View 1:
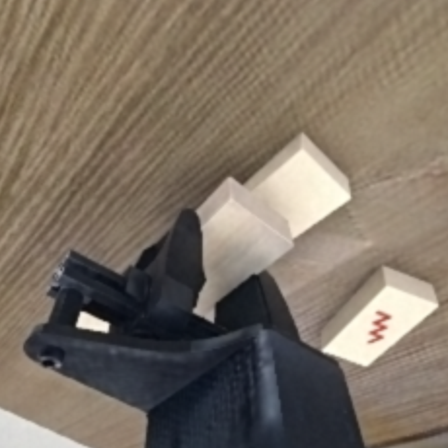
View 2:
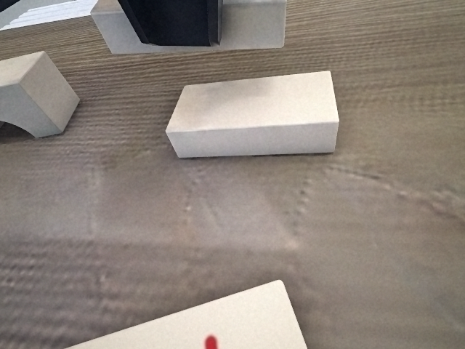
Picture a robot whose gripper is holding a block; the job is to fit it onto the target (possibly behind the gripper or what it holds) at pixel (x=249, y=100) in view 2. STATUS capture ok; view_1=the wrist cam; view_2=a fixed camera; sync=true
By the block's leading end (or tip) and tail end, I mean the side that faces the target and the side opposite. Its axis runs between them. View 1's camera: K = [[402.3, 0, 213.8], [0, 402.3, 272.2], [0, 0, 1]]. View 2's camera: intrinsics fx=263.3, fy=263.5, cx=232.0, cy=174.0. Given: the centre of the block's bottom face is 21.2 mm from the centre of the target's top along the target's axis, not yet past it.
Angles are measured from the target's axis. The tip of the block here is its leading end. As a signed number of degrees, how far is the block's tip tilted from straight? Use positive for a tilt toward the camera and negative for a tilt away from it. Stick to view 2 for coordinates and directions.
-8°
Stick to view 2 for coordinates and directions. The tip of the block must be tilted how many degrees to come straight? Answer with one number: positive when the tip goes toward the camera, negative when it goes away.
+8°
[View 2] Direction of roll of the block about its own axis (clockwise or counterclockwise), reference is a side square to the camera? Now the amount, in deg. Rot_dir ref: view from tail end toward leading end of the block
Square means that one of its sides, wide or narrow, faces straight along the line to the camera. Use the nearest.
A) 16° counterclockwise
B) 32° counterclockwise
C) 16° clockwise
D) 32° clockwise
C
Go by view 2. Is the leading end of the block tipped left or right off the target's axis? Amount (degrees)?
Left, 3°
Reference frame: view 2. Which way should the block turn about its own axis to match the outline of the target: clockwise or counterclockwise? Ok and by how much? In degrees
0°
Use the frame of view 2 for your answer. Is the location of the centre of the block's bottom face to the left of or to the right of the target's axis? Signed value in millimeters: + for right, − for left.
-11.8
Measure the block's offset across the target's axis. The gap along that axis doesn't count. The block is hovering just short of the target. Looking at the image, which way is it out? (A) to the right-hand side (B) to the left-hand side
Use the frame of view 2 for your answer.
B
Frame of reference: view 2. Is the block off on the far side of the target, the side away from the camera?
Yes
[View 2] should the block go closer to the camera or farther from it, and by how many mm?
closer to the camera, 21.0 mm
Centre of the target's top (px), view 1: [270, 218]
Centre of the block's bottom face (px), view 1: [207, 247]
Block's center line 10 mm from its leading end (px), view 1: [207, 265]
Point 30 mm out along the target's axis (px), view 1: [266, 266]
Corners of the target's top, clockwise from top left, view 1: [199, 236], [302, 147], [353, 198], [246, 272]
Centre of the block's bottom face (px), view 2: [201, 26]
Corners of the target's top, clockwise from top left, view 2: [183, 84], [331, 69], [341, 121], [163, 132]
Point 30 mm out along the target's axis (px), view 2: [235, 13]
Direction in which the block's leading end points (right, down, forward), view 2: [0.11, 0.52, 0.85]
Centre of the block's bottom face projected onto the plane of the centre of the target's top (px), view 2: [214, 78]
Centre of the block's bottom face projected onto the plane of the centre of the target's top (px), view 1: [215, 216]
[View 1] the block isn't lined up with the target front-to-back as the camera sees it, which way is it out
back, away from the camera
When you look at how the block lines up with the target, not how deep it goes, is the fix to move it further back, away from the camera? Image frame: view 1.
No
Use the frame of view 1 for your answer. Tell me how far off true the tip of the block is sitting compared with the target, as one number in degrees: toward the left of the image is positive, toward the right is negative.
9°
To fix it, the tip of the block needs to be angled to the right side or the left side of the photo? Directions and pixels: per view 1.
It needs to be angled to the right side.
